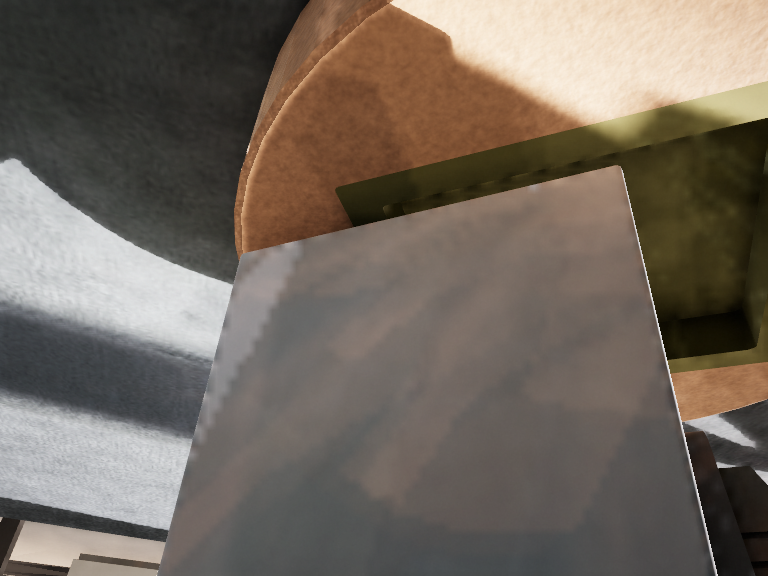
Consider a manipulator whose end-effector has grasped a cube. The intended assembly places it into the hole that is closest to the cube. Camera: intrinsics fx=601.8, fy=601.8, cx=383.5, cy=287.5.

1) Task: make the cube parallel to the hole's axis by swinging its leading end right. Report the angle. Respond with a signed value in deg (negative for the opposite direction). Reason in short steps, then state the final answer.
Leading end at (462, 323)
30 mm back along its center line: (467, 456)
If it were straight, that would be at (466, 457)
The difference has a component of 0.7 px right
At about 5.43 px/mm, that's 0.7 / 5.43 = 0.1 mm
Its rear end leans asin(0.1 / 30) = 0° that way
Final answer: 0
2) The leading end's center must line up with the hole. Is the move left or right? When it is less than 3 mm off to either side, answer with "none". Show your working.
Leading end at (462, 323), hole at (590, 285)
Gap along the axis ≈ 11.8 mm
Pushed straight in, it lands at (461, 281)
Its miss has a component of 127.3 px left
Scale that way ≈ 4.54 px/mm
Offset = 127.3 / 4.54 = 28.0 mm
Final answer: right
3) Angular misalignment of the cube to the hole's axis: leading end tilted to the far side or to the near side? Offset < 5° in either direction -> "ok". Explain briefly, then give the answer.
Leading end at (462, 323)
30 mm back along its center line: (467, 456)
If it were straight, that would be at (466, 457)
The difference has a component of 0.7 px to the near side
At about 2.3 px/mm, that's 0.7 / 2.3 = 0.3 mm
Its rear end leans asin(0.3 / 30) = 1° that way, so its leading end points to the far side
Final answer: ok
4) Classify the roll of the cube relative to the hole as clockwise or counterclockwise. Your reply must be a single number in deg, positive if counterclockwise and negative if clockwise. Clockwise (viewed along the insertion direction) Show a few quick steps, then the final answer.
Across its leading end, its midline runs from (317, 348) to (633, 294)
Matched to the hole, that would run from (317, 347) to (633, 296)
So it's rolled about 1° counterclockwise
Final answer: +1
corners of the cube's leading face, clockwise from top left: (238, 251), (620, 162), (641, 381), (372, 415)
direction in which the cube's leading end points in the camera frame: [0.05, -0.78, 0.63]
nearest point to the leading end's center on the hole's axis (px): (598, 329)
